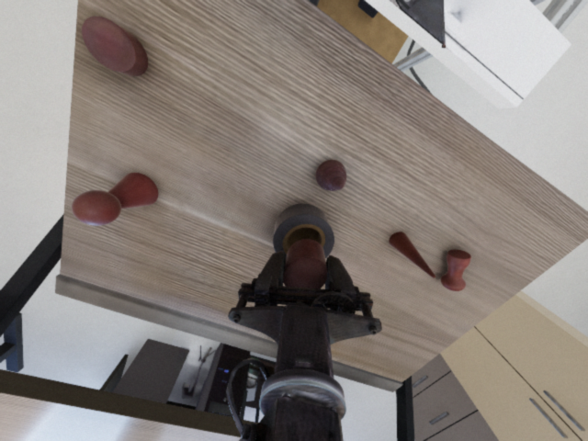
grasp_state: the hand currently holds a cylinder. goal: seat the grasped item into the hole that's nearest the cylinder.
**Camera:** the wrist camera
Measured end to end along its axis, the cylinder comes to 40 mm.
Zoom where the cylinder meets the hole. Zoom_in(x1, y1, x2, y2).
zoom_in(250, 220, 350, 320)
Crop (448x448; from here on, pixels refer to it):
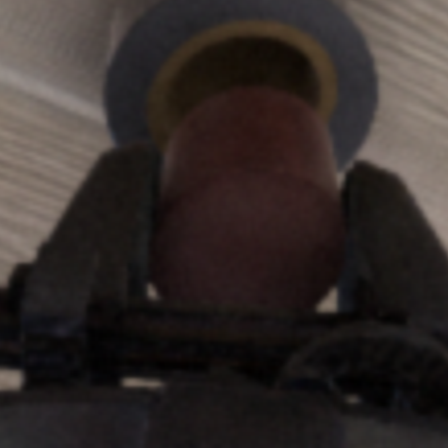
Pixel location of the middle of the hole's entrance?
(241, 103)
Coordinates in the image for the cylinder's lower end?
(247, 159)
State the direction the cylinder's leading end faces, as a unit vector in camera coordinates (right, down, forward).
[0.05, -0.31, 0.95]
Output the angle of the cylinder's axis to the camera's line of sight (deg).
27.8°
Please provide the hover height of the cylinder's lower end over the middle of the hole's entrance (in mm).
18.2 mm
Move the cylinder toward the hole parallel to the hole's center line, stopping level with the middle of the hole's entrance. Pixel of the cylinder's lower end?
(241, 118)
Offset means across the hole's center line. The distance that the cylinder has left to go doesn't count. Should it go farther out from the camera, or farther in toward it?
Farther in toward the camera, 4.6 mm.
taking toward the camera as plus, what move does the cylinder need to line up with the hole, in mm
+4.6 mm
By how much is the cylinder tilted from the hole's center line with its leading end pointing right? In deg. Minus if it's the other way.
3.6
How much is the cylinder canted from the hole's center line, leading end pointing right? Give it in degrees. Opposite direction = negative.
3.6
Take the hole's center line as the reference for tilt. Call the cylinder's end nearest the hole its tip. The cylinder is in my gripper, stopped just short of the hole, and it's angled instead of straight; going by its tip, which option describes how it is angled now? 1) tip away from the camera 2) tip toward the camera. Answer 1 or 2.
1
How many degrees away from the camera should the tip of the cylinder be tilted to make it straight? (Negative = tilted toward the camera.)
-7.6°
